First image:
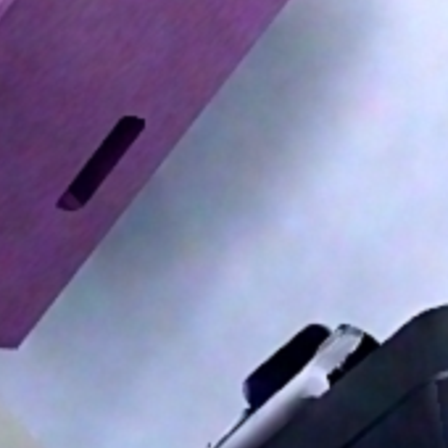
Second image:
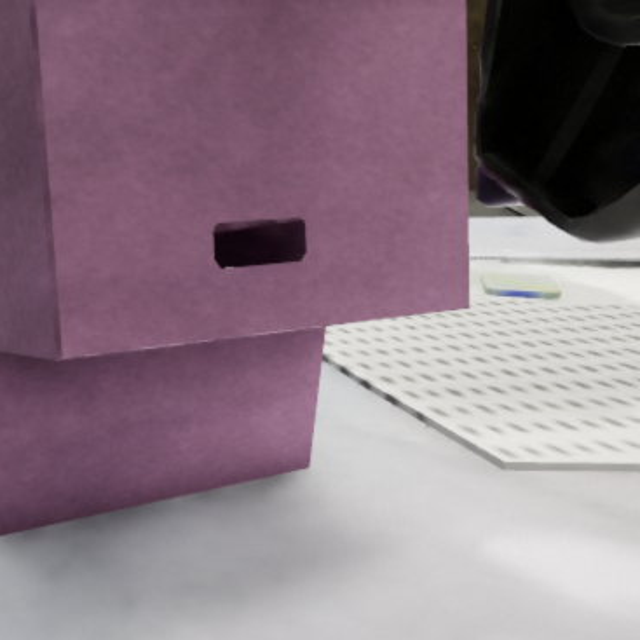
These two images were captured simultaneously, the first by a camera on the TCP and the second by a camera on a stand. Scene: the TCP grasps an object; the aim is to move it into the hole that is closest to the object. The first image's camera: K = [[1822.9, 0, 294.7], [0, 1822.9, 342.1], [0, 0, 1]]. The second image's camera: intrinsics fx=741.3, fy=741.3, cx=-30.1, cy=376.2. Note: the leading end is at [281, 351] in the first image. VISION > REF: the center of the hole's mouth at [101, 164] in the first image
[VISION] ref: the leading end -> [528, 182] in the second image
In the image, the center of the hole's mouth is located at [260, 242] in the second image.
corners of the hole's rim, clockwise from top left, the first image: [124, 113], [149, 121], [79, 212], [52, 207]
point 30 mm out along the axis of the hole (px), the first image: [263, 332]
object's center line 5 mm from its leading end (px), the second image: [583, 172]
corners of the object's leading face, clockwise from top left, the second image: [464, 163], [591, 155], [590, 201], [465, 209]
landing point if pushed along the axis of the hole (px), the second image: [264, 224]
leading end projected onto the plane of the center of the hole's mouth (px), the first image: [94, 157]
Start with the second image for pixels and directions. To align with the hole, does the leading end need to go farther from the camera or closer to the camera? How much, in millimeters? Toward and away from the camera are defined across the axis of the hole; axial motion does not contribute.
1 mm closer
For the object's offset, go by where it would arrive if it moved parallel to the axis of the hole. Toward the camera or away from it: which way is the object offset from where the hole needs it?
Away
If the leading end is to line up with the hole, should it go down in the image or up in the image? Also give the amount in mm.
2 mm down
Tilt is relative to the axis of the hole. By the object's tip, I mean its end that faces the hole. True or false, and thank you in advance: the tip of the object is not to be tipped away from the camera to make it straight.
True
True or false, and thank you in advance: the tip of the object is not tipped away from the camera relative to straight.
False
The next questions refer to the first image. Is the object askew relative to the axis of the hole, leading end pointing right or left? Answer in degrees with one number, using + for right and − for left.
+9
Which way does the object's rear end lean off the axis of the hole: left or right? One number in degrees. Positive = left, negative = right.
+9
